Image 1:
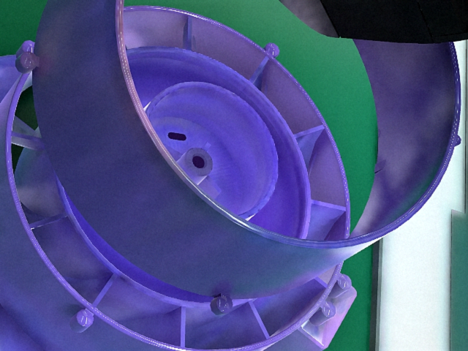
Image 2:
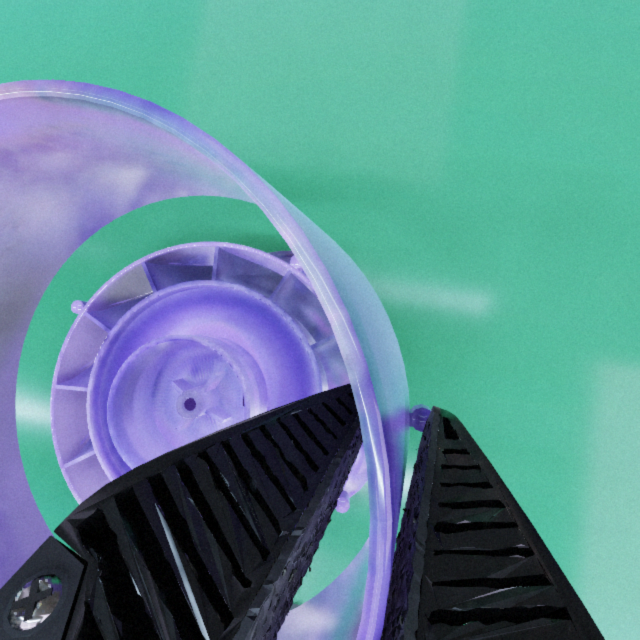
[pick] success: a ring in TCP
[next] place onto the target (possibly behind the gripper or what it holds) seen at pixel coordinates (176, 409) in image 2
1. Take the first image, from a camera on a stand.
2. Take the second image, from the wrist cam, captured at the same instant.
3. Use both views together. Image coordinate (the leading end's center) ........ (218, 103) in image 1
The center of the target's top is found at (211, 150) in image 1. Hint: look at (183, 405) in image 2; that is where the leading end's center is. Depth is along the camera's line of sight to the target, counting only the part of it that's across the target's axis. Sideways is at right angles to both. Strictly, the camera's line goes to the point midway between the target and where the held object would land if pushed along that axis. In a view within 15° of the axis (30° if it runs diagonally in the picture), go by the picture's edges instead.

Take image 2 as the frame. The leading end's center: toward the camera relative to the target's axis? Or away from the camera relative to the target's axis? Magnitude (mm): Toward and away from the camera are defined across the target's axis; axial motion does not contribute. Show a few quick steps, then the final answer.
Image 2: leading end at (183, 405), target at (176, 409)
Image 1: leading end at (218, 103), target at (211, 150)
Let g be the gap along the axis, d the offset away from image 2's camera, and s the offset downward in image 2
s ≈ -0.5 mm
In image 2 it looks -2.1 mm out along the axis: 0.49 g + 0.87 d = -2.1
In image 1 it looks 11.8 mm out along the axis: 0.6 g - 0.35 d + 0.72 s = 11.8
Solving: g = 14.2 mm, d = -10.4 mm
Final answer: 10.4 mm toward
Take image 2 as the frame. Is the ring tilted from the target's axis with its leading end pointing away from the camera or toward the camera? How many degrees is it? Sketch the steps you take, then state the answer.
If it were straight, the ring would be seen about 28° from end-on
It's seen about 35° from end-on
Its rear end leans 35 - 28 = 7° away from the camera, so its leading end points toward the camera
Final answer: 7° toward
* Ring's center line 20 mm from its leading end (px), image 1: (249, 82)
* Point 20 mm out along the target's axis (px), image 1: (239, 124)
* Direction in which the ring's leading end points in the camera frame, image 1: [-0.49, 0.27, 0.83]
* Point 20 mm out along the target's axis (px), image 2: (138, 422)
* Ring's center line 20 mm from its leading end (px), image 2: (130, 423)
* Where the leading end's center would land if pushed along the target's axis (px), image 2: (204, 397)
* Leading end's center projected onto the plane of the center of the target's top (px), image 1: (198, 122)
